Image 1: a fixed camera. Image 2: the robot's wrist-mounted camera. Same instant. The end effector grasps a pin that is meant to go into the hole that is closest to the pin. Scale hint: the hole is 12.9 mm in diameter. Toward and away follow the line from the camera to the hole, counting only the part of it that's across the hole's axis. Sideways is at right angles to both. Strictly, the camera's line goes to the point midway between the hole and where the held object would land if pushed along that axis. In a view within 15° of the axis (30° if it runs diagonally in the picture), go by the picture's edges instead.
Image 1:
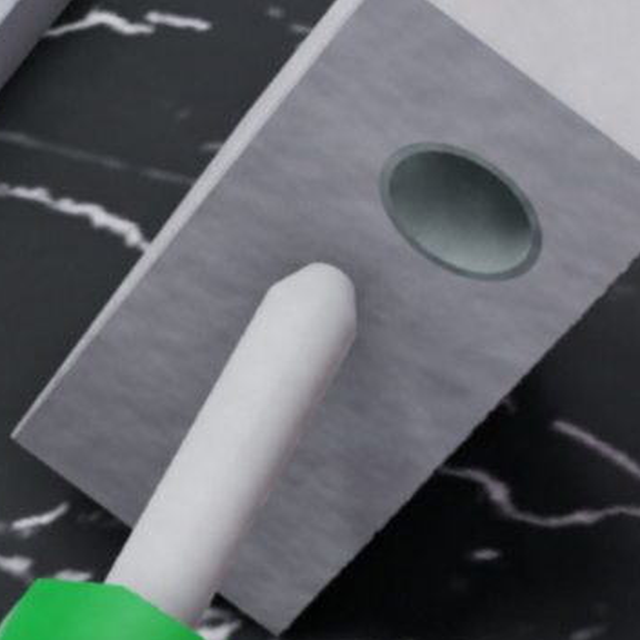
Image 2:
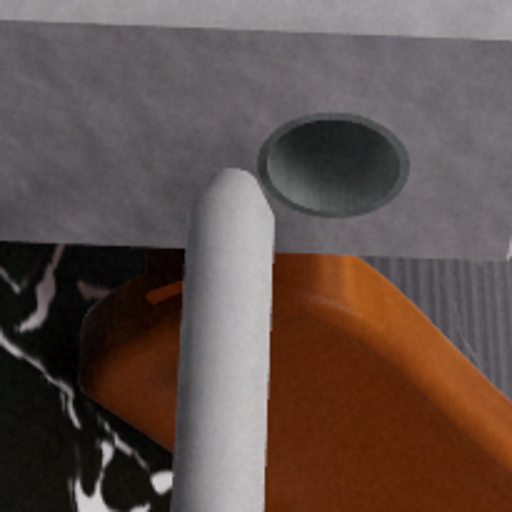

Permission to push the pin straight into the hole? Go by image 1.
Not yet. Tilt the pin's back end 5° left, pivoting on its leading end. Move the pin 6 mm right and 9 mm to the near side. Then slide it straight in.
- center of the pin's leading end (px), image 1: (329, 281)
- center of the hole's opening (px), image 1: (460, 212)
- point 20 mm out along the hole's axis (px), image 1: (350, 373)
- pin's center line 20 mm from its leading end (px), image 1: (234, 453)
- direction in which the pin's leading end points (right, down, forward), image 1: [0.38, -0.68, 0.62]
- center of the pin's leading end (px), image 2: (232, 181)
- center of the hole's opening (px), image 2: (333, 167)
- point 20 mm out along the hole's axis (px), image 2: (327, 339)
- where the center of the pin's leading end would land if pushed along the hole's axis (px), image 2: (236, 127)
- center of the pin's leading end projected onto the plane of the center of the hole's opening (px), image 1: (364, 231)

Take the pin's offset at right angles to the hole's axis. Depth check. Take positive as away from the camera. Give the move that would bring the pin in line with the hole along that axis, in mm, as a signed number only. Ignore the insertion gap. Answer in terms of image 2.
+5

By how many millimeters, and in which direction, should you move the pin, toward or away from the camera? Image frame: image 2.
5 mm away from the camera
